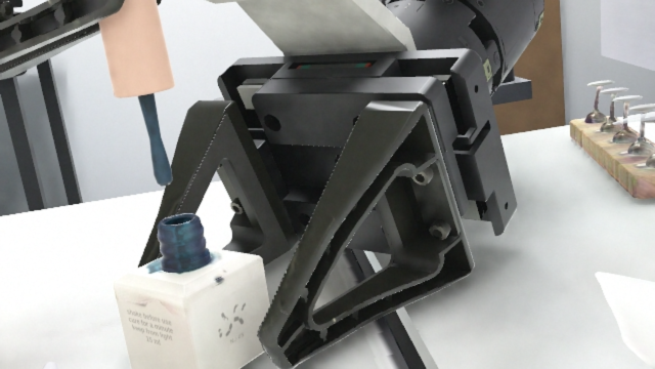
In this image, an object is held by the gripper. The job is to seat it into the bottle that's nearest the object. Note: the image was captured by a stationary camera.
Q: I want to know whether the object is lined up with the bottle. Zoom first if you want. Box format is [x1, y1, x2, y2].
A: [60, 50, 260, 250]
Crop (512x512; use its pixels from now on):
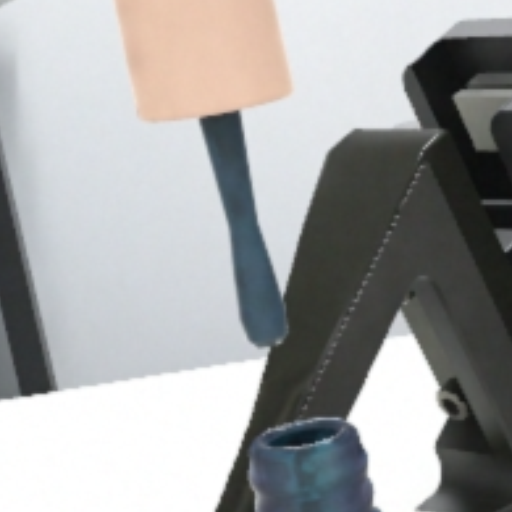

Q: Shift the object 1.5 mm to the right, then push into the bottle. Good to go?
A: Yes. It's already straight, so go ahead.
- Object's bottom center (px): [269, 345]
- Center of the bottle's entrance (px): [302, 434]
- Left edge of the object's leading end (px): [247, 349]
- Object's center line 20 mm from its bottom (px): [228, 154]
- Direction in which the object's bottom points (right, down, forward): [0.15, 0.96, 0.25]
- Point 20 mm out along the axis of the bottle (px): [266, 248]
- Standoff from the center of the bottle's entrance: 9.8 mm
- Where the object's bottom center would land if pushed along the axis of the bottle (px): [286, 435]
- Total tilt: 2°
